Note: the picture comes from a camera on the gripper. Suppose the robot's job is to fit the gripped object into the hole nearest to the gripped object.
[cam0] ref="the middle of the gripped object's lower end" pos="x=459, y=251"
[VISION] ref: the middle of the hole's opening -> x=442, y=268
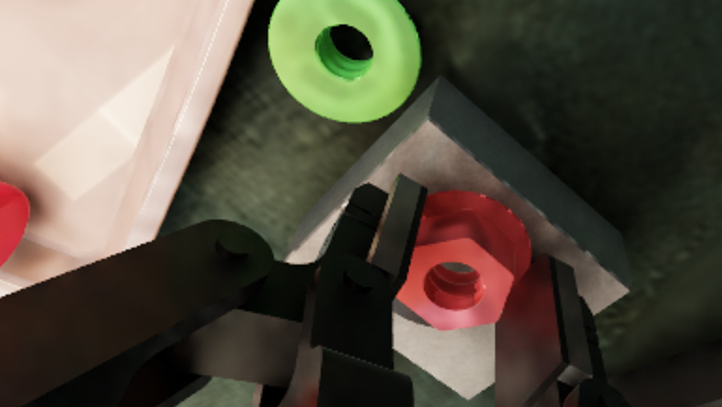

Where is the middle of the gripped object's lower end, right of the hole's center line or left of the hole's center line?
right
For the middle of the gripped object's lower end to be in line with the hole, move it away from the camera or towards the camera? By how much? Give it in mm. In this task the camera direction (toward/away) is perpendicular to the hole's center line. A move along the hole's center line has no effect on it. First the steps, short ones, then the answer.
Leading end at x=459, y=251, hole at x=442, y=268
Gap along the axis ≈ 1.0 mm
Pushed straight in, it lands at x=459, y=248
Its miss has a component of 22.4 px towards the camera
Scale that way ≈ 3.35 px/mm
Offset = 22.4 / 3.35 = 6.7 mm
Final answer: away, 6.7 mm
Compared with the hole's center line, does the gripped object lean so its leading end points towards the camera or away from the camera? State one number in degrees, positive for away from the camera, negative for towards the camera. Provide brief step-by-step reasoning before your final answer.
If it were straight, the gripped object would be seen about 38° from end-on
It's seen about 36° from end-on
Its tail end leans 38 - 36 = 2° towards the camera, so its leading end points away from the camera
Final answer: +2
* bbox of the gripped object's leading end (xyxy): [388, 189, 531, 306]
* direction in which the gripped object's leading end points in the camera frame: [0.09, -0.51, 0.86]
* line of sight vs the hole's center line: 39°
